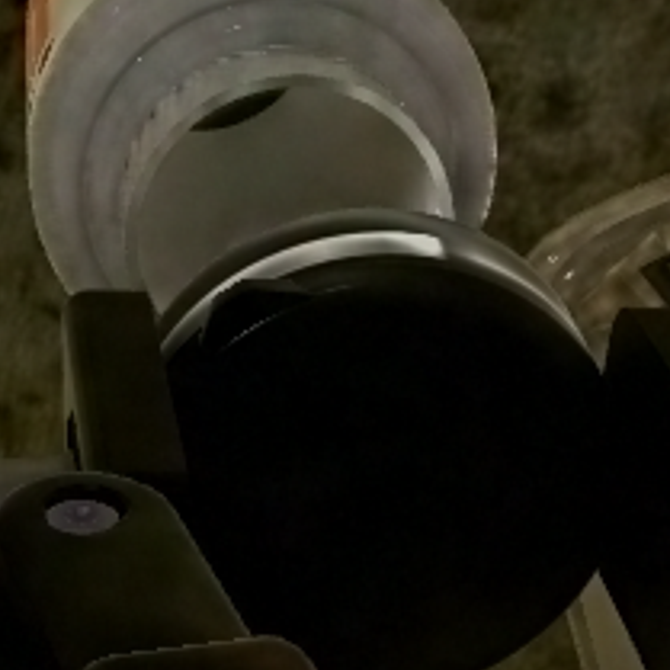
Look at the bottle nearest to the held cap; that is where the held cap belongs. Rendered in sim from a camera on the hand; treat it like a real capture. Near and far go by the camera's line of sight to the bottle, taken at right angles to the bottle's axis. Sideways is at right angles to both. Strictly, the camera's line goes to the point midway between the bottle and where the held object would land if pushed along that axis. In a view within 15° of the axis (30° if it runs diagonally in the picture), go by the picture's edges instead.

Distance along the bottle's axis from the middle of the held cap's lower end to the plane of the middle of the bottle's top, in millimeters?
25.1 mm
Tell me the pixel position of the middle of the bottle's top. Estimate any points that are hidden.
[288, 237]
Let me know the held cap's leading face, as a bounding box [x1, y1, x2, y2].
[125, 206, 590, 615]
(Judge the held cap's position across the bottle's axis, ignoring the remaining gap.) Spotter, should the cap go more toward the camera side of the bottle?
Yes
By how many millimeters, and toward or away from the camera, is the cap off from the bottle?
9.2 mm away from the camera.
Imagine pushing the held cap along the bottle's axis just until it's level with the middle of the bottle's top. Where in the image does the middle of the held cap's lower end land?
[316, 322]
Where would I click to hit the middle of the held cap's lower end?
[355, 422]
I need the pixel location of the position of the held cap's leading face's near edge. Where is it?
[276, 222]
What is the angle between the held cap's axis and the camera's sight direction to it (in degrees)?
29 degrees
